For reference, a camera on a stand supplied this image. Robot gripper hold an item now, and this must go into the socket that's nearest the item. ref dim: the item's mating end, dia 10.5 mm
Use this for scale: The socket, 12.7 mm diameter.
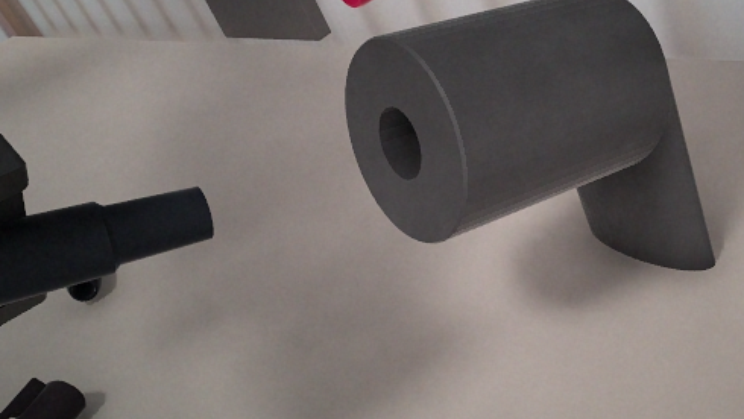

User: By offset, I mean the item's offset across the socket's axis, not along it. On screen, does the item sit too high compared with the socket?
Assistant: No
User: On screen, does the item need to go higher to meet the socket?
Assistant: Yes
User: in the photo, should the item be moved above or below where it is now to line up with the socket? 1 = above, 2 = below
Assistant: 1
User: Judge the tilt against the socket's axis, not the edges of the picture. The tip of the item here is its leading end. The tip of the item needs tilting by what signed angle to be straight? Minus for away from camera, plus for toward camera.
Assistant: -3°
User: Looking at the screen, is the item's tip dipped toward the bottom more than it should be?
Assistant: Yes
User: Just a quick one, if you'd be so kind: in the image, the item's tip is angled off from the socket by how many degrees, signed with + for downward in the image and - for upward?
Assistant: +4°
